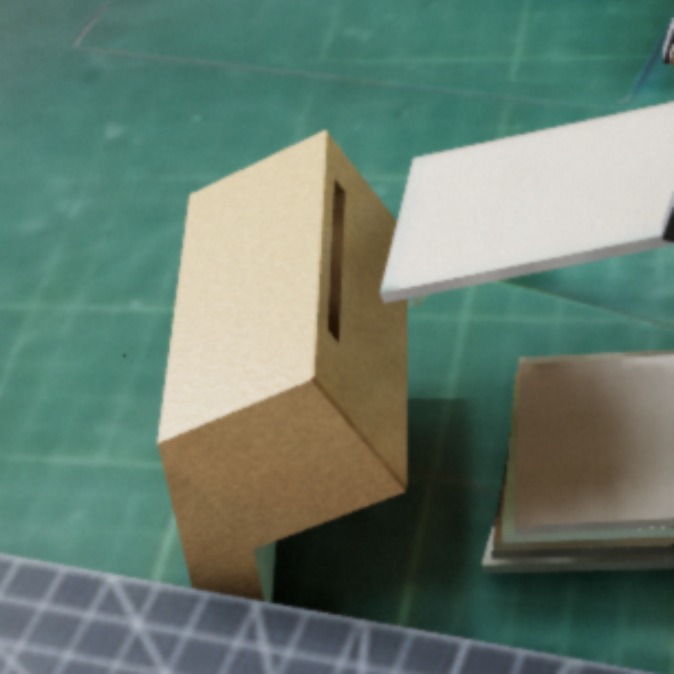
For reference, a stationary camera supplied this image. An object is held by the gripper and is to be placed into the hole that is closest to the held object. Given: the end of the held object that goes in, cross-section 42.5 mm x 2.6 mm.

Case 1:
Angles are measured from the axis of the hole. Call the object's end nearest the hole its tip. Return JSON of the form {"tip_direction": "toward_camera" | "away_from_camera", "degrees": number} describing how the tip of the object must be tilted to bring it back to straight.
{"tip_direction": "away_from_camera", "degrees": 2.1}
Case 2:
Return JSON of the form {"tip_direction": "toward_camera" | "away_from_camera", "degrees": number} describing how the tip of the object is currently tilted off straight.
{"tip_direction": "toward_camera", "degrees": 2.1}
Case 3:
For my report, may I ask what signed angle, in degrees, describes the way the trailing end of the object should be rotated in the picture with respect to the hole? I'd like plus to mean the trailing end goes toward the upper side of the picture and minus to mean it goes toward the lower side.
+11.7°
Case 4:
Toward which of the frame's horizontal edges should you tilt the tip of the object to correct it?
Toward the bottom edge
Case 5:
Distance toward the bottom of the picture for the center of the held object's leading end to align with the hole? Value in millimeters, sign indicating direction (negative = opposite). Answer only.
0.4
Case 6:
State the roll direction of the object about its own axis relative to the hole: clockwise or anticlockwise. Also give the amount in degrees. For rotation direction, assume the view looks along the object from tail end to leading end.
5.7 degrees clockwise
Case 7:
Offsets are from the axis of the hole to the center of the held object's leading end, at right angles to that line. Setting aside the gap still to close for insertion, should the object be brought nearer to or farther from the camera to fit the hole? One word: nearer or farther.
nearer
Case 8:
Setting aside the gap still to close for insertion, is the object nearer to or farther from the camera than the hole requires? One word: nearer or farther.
farther
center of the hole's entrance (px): (336, 257)
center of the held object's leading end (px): (396, 228)
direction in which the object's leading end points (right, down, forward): [-0.86, 0.22, 0.46]
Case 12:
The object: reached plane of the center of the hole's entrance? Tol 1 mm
no
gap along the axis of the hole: 11.2 mm
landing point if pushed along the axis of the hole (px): (344, 251)
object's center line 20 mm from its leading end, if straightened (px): (491, 186)
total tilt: 11.9 degrees
